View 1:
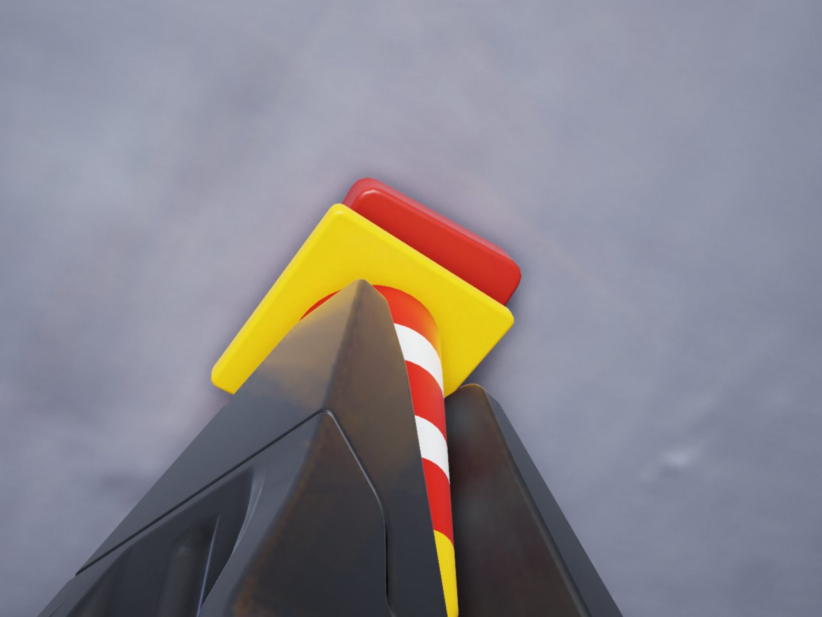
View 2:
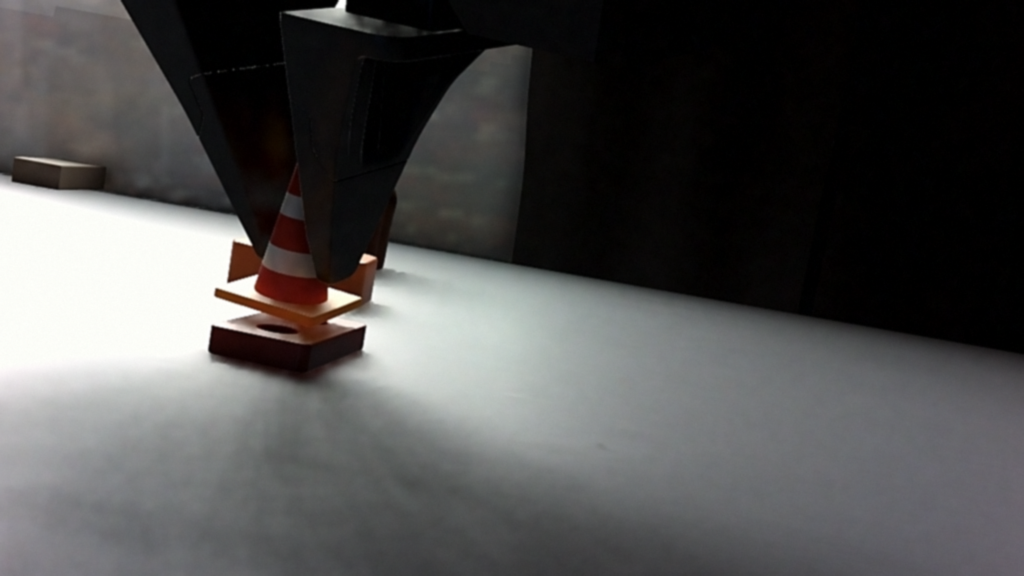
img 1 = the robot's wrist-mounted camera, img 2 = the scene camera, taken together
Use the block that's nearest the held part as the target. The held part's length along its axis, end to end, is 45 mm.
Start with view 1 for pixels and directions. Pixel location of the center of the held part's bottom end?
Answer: [363, 341]

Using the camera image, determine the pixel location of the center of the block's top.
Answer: [368, 363]

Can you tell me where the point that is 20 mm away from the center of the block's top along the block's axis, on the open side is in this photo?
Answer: [390, 440]

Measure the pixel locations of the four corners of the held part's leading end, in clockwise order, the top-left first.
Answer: [335, 198], [513, 310], [385, 457], [208, 372]

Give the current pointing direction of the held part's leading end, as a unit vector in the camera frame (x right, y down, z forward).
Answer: [-0.17, -0.49, 0.85]

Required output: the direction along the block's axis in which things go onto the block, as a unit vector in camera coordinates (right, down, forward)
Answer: [-0.17, -0.37, 0.91]

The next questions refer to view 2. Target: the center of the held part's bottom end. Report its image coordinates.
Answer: [289, 302]

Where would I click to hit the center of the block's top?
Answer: [294, 324]

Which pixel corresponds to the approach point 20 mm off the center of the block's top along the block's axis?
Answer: [306, 246]

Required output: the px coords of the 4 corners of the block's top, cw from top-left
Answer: [207, 324], [281, 306], [368, 324], [309, 345]

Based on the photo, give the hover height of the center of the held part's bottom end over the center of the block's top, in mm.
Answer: 4.6

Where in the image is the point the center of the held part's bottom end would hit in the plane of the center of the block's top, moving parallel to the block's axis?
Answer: [287, 319]

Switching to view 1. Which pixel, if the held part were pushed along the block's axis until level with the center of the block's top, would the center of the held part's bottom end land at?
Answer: [359, 326]

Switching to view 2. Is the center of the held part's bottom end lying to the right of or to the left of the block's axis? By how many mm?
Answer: 2.0 mm left

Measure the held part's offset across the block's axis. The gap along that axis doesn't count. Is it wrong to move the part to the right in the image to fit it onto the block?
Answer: No

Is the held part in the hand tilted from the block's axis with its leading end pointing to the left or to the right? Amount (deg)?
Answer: 1° left

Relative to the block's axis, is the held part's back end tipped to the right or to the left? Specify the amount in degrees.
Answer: 1° right

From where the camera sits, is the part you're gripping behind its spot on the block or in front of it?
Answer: Behind

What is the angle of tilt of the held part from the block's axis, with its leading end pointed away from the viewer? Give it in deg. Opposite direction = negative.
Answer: 8

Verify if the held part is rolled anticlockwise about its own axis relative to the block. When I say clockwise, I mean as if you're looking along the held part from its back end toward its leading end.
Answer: No

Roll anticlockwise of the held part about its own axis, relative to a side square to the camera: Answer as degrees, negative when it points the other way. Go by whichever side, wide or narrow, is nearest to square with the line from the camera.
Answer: -27
